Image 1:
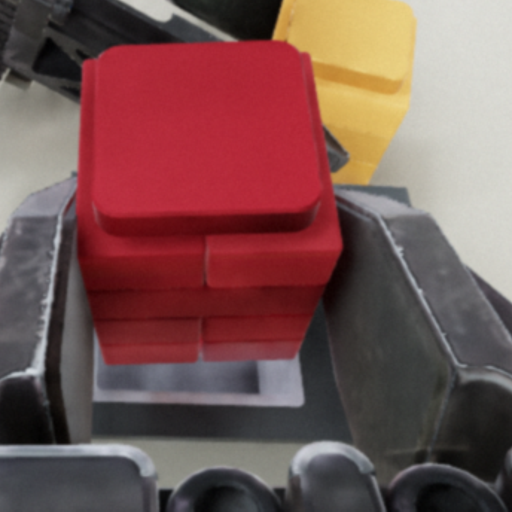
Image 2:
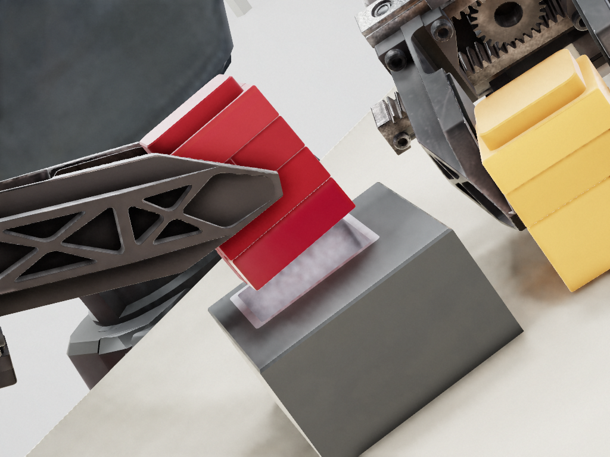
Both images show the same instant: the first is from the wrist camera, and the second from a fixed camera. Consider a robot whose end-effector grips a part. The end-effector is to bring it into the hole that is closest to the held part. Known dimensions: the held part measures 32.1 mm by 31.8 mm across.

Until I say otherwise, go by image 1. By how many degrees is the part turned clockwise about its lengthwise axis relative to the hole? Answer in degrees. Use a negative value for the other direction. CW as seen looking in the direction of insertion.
-1

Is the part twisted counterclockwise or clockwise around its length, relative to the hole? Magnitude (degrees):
counterclockwise, 1°

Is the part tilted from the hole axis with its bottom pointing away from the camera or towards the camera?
away

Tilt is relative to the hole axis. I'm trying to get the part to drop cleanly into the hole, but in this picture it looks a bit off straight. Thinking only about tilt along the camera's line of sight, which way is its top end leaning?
Toward the camera

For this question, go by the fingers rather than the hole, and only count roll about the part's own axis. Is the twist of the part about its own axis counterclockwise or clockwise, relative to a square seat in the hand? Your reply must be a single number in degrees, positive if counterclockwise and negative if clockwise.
1

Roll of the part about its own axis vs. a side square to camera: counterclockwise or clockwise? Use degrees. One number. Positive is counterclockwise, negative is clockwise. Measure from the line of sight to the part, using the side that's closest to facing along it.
5

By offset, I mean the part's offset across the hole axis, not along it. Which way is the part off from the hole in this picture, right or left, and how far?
Left, 0.7 mm

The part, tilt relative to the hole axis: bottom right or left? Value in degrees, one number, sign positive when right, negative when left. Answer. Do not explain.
5

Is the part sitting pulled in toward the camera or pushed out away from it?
Pushed out away from the camera, 2.3 mm.

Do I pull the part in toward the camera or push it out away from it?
Pull it in toward the camera, 2.3 mm.
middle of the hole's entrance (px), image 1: [192, 305]
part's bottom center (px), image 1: [195, 277]
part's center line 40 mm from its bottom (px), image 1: [202, 137]
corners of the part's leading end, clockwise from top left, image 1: [106, 205], [276, 199], [296, 360], [103, 366]
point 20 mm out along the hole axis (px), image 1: [207, 246]
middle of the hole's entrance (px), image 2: [302, 268]
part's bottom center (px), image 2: [296, 243]
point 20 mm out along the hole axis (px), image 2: [256, 204]
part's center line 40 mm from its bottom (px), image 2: [192, 119]
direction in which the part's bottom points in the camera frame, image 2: [0.63, 0.76, 0.16]
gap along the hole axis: 6.0 mm
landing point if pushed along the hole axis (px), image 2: [310, 262]
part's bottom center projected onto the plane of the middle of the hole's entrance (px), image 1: [191, 294]

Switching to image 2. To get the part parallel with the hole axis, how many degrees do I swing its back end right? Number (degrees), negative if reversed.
4
